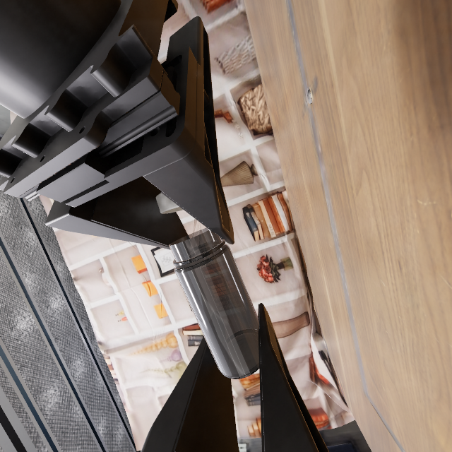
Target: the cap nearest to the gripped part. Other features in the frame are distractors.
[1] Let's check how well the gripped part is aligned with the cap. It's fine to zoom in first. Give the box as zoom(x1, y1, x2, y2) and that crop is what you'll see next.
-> zoom(80, 170, 320, 410)
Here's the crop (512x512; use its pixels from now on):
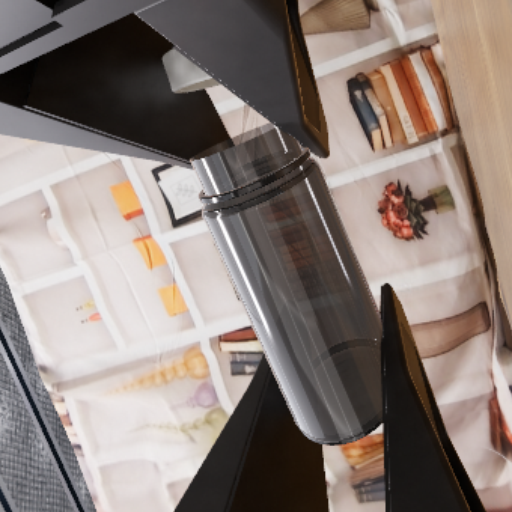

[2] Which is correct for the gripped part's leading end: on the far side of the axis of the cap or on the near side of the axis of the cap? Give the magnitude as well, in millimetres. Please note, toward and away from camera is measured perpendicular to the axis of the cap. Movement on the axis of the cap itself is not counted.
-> Unclear from this view: somewhere between 23.0 mm to the near side and 0.0 mm. I'd look again from closer, or from another side.

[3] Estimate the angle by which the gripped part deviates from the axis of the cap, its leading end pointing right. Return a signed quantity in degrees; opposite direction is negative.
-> -6.0

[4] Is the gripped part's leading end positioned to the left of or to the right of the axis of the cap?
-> left

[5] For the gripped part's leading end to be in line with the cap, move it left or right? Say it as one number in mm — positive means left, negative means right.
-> -2.5
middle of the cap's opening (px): x=230, y=77
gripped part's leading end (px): x=240, y=138
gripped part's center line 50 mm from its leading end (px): x=305, y=289
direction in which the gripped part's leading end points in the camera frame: [-0.37, -0.92, -0.11]
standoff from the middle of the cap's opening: 18.2 mm
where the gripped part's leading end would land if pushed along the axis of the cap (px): x=221, y=77
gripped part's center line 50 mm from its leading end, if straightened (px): x=289, y=298
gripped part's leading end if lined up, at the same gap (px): x=248, y=133
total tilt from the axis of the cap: 6.0 degrees
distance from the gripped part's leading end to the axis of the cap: 10.8 mm
